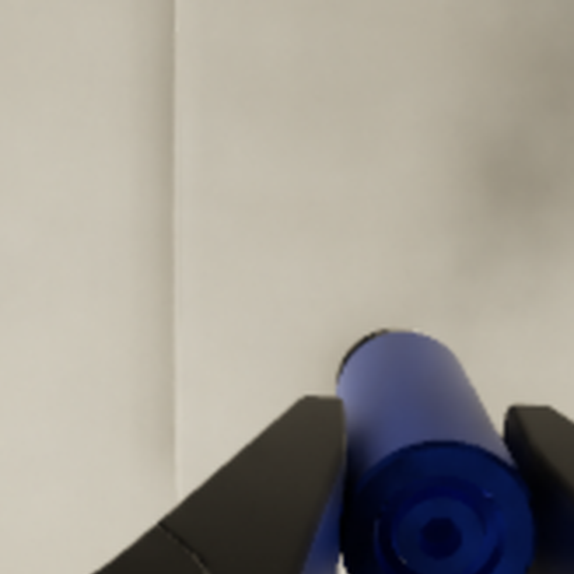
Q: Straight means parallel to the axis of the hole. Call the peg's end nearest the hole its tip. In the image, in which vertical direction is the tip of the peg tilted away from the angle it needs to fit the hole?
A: Up

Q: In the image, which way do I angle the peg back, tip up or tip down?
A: Tip down

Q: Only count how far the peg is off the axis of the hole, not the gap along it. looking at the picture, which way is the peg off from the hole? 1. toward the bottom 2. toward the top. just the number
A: 2

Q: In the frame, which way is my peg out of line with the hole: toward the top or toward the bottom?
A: top

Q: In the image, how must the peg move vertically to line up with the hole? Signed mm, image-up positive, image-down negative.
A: -2.6 mm
